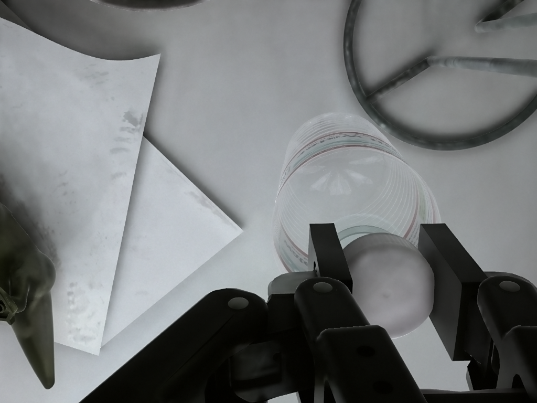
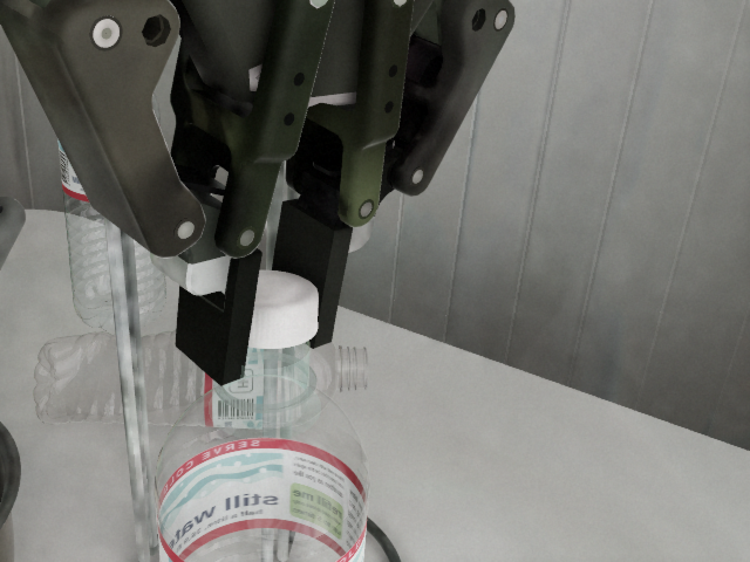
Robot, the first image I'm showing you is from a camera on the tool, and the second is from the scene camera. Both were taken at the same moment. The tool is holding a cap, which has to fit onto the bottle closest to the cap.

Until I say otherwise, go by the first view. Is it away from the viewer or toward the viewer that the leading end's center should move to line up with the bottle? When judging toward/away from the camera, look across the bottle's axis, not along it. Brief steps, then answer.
The first view: leading end at [378, 279], bottle at [363, 270]
The second view: leading end at [267, 325], bottle at [265, 378]
Let g be the gap along the axis, d the offset away from the first view's camera, and s the offset to the right in the first view
s ≈ 3.5 mm
In the first view it looks 3.6 mm out along the axis: 0.38 g + 0.92 d - 0.02 s = 3.6
In the second view it looks 14.3 mm out along the axis: 0.83 g - 0.3 d + 0.48 s = 14.3
Solving: g = 14.5 mm, d = -2.0 mm
So: Away
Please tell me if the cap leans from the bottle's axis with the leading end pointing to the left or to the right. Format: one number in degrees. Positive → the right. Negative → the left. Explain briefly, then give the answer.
Leading end at [378, 279]
10 mm back along its center line: [386, 292]
If it were straight, that would be at [383, 294]
The difference has a component of 3.2 px to the right
At about 3.81 px/mm, that's 3.2 / 3.81 = 0.8 mm
Its tail end leans asin(0.8 / 10) = 5° that way, so its leading end points to the left
So: -5
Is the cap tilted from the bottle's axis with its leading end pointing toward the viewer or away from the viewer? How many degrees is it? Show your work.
Leading end at [378, 279]
10 mm back along its center line: [386, 292]
If it were straight, that would be at [383, 294]
The difference has a component of 1.2 px toward the viewer
At about 3.49 px/mm, that's 1.2 / 3.49 = 0.3 mm
Its tail end leans asin(0.3 / 10) = 2° that way, so its leading end points away from the viewer
So: Away, 2°
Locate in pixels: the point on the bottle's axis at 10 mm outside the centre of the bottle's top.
[367, 283]
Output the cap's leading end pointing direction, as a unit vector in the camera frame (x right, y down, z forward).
[-0.01, -0.20, 0.98]
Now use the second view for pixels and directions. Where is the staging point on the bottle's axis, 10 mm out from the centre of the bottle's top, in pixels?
[266, 347]
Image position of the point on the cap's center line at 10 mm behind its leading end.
[268, 291]
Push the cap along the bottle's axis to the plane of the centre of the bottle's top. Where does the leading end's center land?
[266, 370]
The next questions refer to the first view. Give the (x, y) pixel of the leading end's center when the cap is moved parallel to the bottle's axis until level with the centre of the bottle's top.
[373, 261]
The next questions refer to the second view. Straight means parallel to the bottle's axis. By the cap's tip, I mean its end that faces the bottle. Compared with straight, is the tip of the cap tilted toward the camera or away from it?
The tip is tilted 5° toward the camera.
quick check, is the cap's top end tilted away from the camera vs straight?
yes
